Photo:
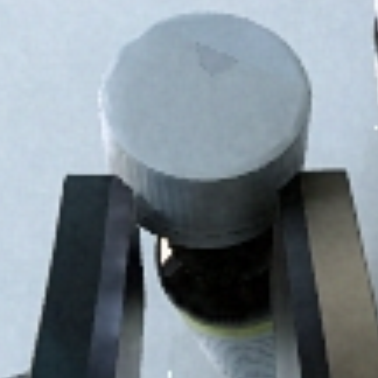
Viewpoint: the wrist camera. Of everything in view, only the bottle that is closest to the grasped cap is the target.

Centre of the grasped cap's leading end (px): (205, 162)
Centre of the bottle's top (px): (221, 212)
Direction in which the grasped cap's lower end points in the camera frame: [0.00, 0.65, 0.76]
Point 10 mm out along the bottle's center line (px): (203, 172)
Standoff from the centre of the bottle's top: 16.5 mm
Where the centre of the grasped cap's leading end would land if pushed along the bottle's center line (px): (236, 232)

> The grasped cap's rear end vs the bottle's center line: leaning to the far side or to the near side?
Near side

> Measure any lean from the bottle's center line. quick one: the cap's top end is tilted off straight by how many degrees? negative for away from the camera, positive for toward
+7°

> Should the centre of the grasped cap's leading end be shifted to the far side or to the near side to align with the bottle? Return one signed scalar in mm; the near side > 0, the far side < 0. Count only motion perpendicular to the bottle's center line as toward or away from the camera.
-3.6

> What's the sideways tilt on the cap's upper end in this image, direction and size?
Right, 12°

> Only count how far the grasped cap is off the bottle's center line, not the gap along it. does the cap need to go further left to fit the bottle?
yes
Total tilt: 13°
